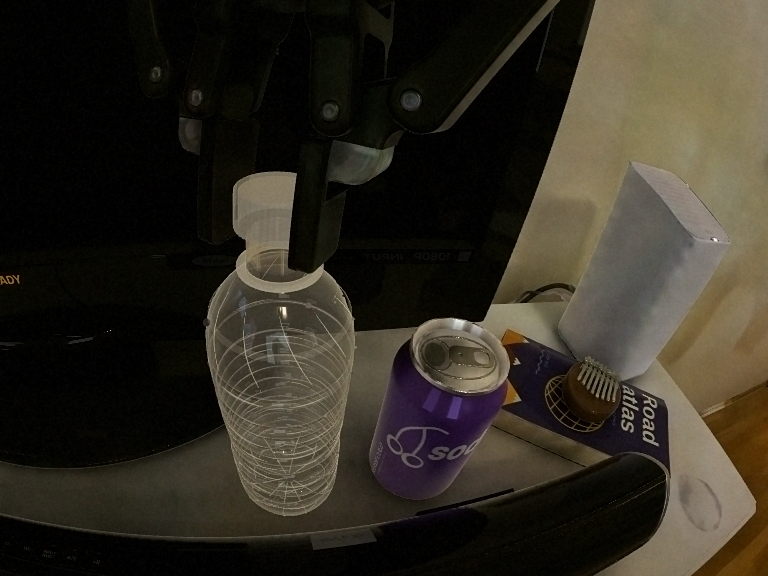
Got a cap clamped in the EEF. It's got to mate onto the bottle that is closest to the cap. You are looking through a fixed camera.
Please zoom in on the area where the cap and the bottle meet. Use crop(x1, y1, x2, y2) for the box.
crop(200, 170, 340, 310)
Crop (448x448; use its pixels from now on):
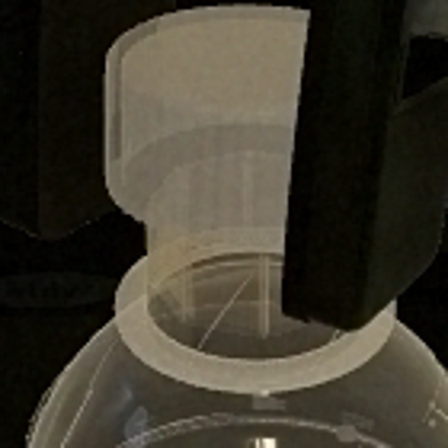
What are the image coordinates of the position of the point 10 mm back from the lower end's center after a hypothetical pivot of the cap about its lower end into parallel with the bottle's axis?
(252,84)
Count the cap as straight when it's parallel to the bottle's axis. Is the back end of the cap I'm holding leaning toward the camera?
No.
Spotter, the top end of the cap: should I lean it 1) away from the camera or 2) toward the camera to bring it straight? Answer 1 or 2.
2
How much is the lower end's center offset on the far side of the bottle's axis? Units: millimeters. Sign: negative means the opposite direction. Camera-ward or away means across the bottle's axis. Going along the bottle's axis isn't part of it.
-6.6
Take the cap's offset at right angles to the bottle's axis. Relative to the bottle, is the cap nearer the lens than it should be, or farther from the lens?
Nearer
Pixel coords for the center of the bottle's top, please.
(255,200)
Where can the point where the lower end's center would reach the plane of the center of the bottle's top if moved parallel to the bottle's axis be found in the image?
(248,231)
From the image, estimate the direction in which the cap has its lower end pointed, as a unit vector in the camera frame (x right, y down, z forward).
[-0.16, 0.81, 0.56]
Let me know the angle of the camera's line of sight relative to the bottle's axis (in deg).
61°
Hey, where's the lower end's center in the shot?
(249,175)
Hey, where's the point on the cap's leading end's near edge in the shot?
(247,247)
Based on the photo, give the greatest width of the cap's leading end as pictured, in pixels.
288 px
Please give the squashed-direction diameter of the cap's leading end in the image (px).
130 px
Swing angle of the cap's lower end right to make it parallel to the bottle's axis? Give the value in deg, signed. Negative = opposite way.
1
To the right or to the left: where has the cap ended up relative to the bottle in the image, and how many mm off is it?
To the left, 0.7 mm
